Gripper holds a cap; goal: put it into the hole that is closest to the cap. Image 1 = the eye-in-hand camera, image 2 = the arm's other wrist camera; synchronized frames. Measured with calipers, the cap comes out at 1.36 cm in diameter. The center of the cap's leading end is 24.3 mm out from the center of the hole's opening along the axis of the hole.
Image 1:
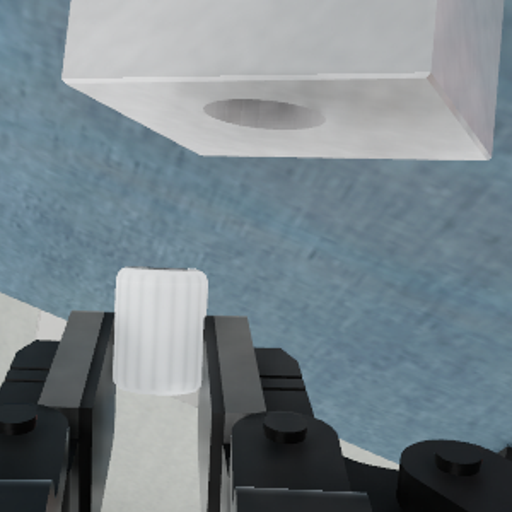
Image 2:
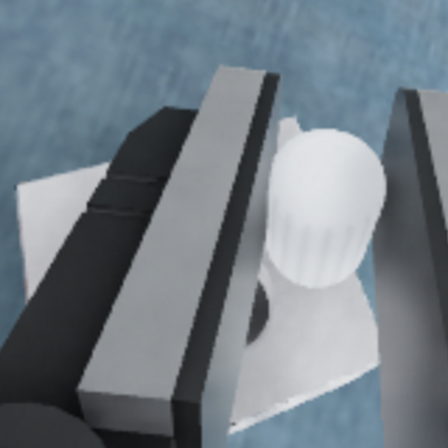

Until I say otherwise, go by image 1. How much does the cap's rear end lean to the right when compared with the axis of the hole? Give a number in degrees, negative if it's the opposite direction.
3.5
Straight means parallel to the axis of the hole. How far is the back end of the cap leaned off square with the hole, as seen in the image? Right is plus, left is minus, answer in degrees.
3.5°
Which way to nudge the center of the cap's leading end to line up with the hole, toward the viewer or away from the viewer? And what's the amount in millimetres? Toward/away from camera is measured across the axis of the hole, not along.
Toward, 2.9 mm
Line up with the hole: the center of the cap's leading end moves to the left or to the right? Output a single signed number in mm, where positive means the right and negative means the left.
12.8
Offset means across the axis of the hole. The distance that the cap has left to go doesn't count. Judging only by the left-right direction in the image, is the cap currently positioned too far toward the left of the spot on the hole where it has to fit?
Yes
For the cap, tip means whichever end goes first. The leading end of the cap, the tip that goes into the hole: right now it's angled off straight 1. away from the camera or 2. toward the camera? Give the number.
2
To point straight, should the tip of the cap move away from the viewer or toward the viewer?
away
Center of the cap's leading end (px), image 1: [162, 268]
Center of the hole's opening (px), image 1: [264, 115]
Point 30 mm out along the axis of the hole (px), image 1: [244, 314]
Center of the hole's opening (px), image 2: [218, 297]
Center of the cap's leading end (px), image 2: [315, 242]
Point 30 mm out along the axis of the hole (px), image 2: [218, 239]
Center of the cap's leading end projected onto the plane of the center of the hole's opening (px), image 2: [295, 287]
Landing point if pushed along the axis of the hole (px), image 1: [179, 110]
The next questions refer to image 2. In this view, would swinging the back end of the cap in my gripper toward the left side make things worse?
Yes
